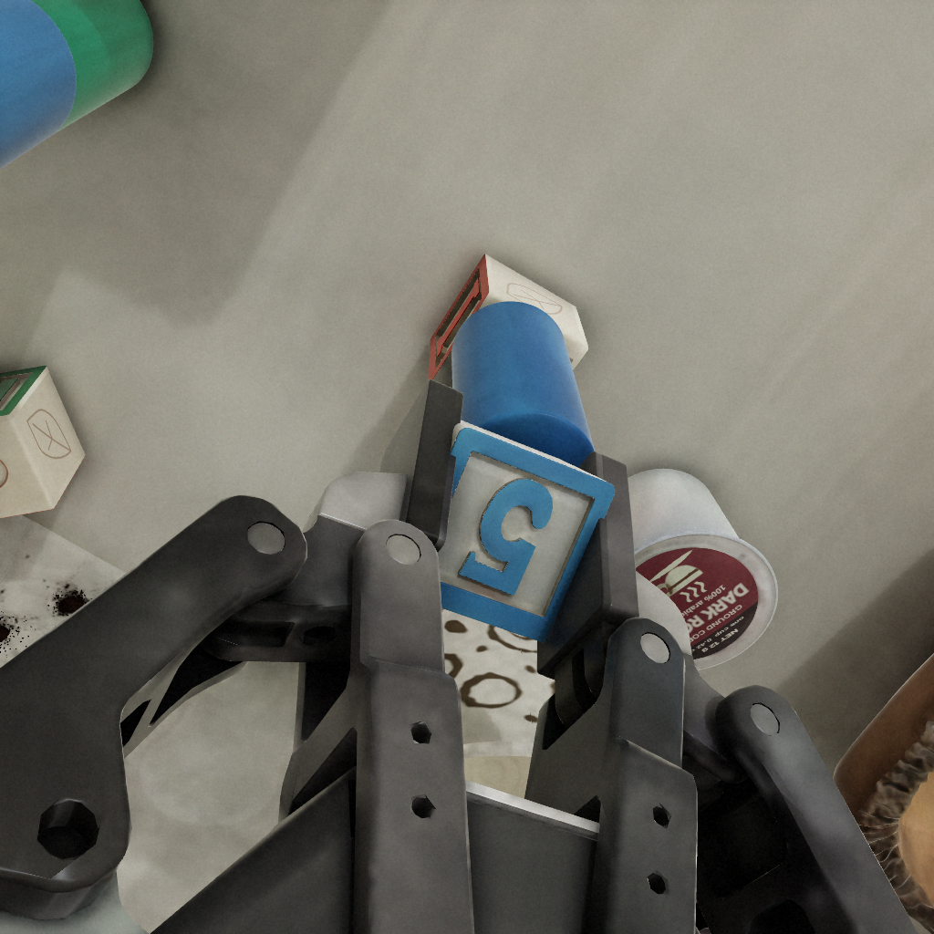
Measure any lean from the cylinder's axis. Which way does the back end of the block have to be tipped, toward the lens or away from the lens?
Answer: Away from the lens
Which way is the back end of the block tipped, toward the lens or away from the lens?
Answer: Toward the lens
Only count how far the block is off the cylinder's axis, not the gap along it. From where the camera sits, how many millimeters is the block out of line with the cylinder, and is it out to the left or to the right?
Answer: 11.6 mm, to the left
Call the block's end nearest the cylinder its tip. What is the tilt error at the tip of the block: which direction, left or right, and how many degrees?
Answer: Left, 12°
